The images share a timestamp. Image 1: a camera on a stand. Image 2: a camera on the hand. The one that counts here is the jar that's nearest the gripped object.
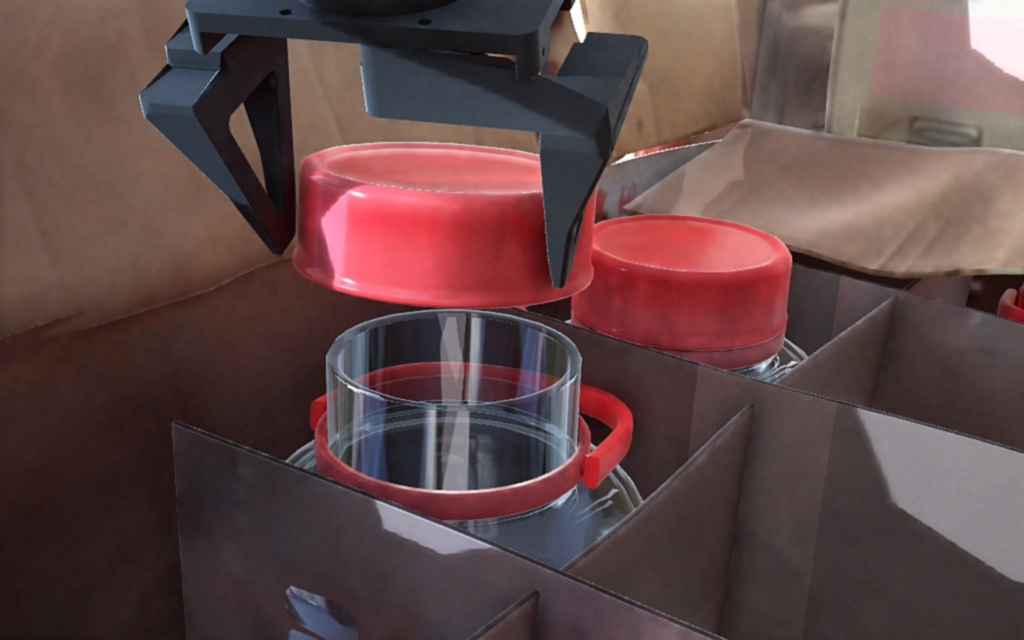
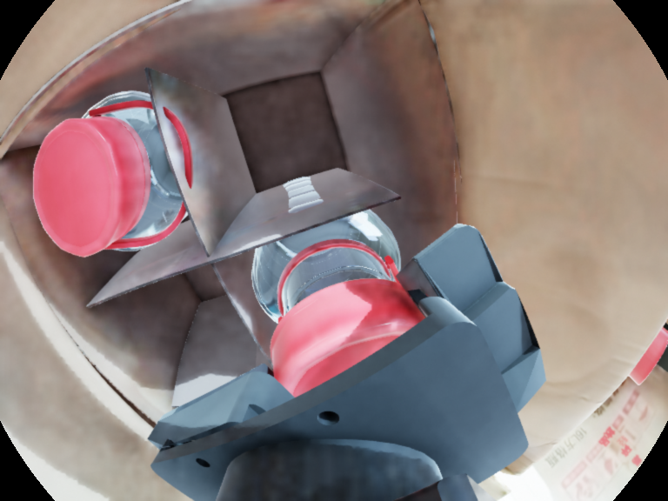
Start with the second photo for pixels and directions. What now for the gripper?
Tilt the gripped object's tail end 3.8 deg nearer to the camera, pivoting on its leading end. Move the gripped object 10.4 mm further from the camera. Then guide it straight on.
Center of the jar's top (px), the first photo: (455, 352)
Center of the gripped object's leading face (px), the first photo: (444, 265)
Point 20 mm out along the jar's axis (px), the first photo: (456, 303)
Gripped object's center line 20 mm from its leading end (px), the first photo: (447, 211)
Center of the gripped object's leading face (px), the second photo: (352, 344)
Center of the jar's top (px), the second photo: (345, 319)
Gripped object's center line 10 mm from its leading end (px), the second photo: (356, 355)
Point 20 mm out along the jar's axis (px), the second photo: (351, 336)
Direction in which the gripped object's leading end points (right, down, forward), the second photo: [-0.22, -0.46, 0.86]
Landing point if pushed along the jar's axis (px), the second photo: (339, 311)
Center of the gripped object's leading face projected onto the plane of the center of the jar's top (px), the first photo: (442, 361)
